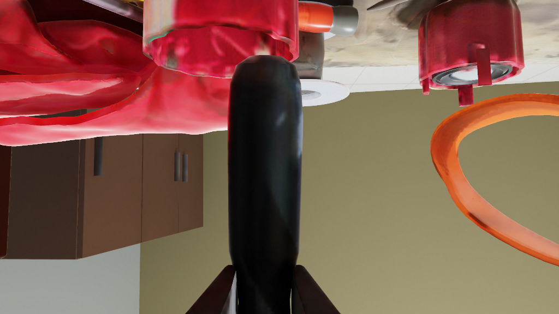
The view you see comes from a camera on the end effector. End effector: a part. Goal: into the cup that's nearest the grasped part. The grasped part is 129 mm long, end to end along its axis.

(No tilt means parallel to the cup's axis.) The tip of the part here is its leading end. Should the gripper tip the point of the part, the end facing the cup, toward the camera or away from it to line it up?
Away from it

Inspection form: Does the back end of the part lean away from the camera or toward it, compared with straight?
The back end leans 12.5° away from the camera.

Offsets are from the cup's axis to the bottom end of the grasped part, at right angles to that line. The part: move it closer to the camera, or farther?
Farther

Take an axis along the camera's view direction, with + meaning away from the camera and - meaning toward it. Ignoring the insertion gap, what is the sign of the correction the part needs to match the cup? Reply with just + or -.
+
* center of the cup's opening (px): (223, 56)
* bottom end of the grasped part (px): (266, 57)
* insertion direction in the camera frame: [-0.02, -1.00, 0.09]
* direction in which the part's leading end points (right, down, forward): [0.01, -0.99, -0.12]
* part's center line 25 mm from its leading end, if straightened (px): (267, 148)
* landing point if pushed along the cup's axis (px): (265, 26)
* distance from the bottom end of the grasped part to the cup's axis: 26.7 mm
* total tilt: 12.5 degrees
